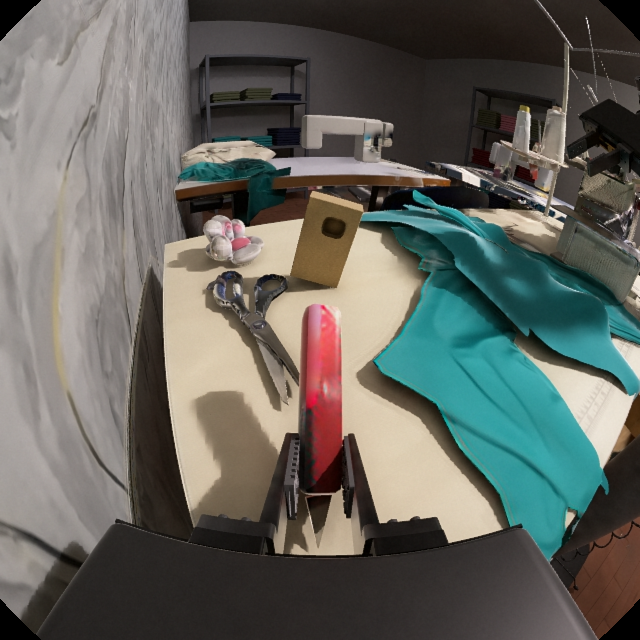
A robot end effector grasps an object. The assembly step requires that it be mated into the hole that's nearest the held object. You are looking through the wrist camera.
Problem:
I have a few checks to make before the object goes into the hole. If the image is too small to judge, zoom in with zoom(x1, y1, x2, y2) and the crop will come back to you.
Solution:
zoom(140, 200, 450, 510)
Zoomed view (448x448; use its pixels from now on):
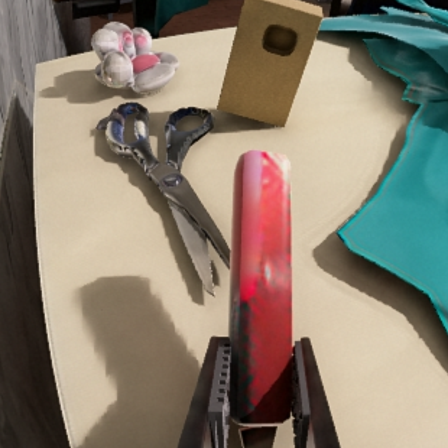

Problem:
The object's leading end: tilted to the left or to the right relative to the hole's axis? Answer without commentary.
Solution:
Left

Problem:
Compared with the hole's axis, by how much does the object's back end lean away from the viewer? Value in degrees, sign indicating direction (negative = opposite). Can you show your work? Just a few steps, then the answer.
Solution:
If it were straight, the object would be seen about 35° from end-on
It's seen about 63° from end-on
Its back end leans 63 - 35 = 28° away from the viewer, so its leading end points toward the viewer
Answer: +28

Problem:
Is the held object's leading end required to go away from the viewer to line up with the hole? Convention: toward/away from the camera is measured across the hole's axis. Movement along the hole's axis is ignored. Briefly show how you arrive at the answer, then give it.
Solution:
Leading end at [262, 157], hole at [279, 40]
Gap along the axis ≈ 133.5 mm
Pushed straight in, it lands at [278, 44]
Its miss has a component of 4.5 px away from the viewer
Scale that way ≈ 1.36 px/mm
Offset = 4.5 / 1.36 = 3.3 mm
Answer: No

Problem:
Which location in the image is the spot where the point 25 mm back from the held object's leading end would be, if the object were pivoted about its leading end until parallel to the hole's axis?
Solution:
[256, 197]
